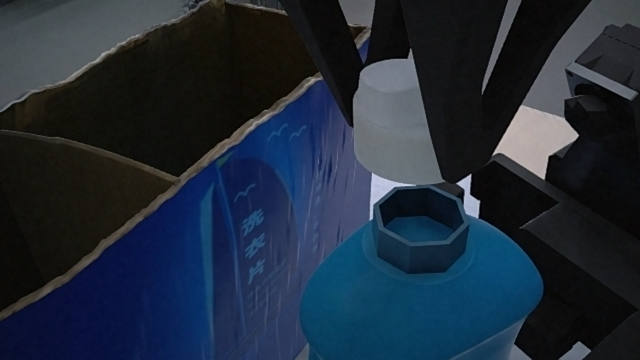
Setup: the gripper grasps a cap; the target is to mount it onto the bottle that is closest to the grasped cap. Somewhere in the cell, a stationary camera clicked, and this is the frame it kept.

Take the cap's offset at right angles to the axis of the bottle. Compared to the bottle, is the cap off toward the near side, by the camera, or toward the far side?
Toward the far side, 3 mm.

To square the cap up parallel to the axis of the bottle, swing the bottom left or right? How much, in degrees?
0.7° left
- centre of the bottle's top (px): (420, 213)
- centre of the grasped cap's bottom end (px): (414, 147)
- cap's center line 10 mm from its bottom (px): (417, 114)
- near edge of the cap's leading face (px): (410, 184)
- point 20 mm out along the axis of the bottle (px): (427, 155)
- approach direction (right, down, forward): [0.01, 0.78, 0.62]
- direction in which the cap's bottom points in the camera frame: [0.02, 0.79, 0.61]

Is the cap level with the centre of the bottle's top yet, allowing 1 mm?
no
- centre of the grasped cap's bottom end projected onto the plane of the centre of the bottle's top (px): (409, 205)
